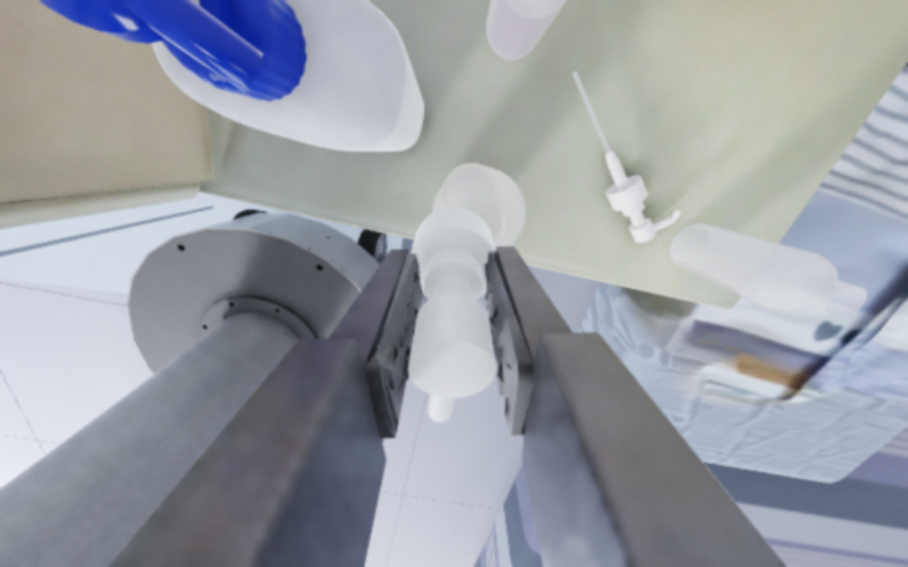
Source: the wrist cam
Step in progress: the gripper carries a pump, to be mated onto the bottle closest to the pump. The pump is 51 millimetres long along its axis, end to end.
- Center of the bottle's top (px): [480, 222]
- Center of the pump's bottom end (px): [453, 244]
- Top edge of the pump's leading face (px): [453, 207]
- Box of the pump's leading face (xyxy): [415, 207, 492, 276]
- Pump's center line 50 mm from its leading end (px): [449, 375]
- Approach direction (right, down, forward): [0.02, -0.40, 0.92]
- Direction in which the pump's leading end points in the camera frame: [0.01, -0.59, 0.81]

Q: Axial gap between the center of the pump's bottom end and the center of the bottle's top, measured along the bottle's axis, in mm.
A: Unclear from nearly end-on: about 28 to 42 mm. A look from the side would help.
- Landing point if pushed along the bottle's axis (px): [455, 220]
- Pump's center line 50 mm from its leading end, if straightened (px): [448, 329]
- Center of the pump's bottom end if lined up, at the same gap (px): [488, 247]

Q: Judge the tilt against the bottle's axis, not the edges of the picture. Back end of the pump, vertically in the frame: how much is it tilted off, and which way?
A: 12.4°, down

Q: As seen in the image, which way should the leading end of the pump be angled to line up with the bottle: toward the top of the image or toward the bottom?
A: bottom

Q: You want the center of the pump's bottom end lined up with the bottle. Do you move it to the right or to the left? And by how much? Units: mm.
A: Right, 11.4 mm

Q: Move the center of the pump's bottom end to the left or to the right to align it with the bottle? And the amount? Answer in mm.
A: Right, 11.4 mm

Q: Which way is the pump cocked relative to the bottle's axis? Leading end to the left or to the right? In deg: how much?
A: 0.0 deg
